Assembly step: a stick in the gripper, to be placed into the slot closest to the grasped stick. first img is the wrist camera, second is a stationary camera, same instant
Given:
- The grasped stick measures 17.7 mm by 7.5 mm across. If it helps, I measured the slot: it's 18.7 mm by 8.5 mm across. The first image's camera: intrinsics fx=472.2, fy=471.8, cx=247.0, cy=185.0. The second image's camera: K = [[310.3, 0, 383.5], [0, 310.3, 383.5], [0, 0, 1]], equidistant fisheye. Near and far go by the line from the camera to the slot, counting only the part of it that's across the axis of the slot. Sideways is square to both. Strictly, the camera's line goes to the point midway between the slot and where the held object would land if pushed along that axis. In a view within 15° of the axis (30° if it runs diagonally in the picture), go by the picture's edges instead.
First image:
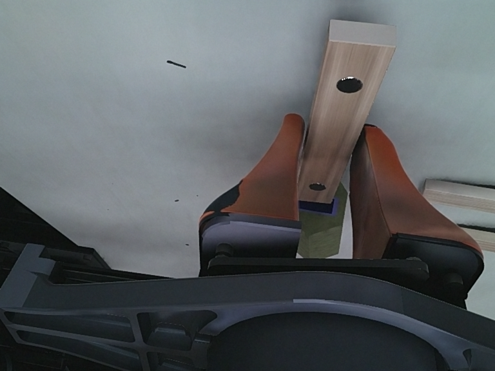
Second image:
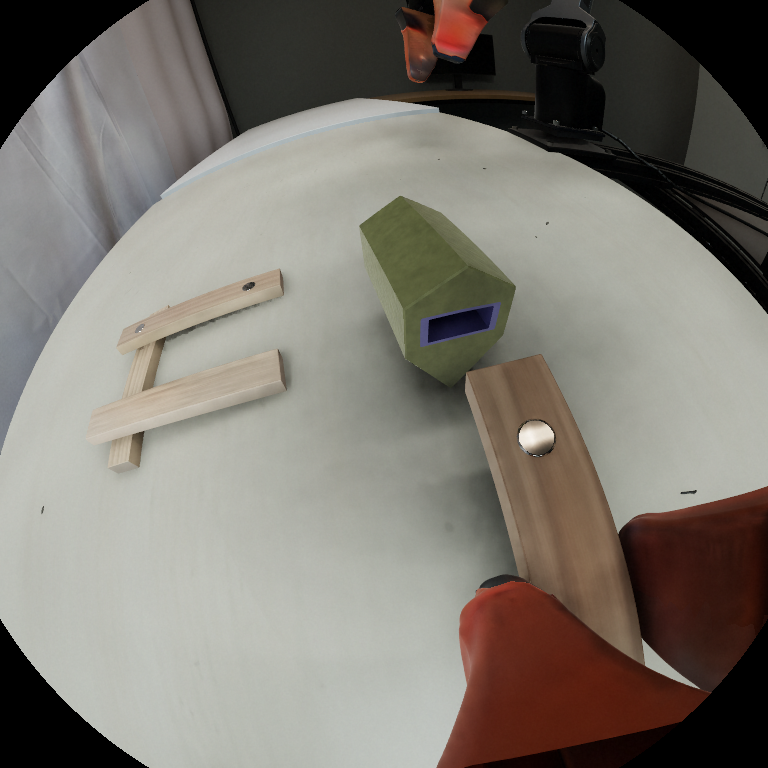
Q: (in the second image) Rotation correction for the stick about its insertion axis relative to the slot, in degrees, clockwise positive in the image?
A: +6.3
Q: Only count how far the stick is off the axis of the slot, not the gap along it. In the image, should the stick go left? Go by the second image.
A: Yes
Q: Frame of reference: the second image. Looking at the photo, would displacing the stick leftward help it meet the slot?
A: Yes
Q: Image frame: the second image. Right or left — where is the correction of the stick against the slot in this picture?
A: Left
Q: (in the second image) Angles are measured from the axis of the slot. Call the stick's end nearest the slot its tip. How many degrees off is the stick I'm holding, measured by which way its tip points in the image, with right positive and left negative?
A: 6.4°
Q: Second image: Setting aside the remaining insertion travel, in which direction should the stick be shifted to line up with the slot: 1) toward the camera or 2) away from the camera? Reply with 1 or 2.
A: 2
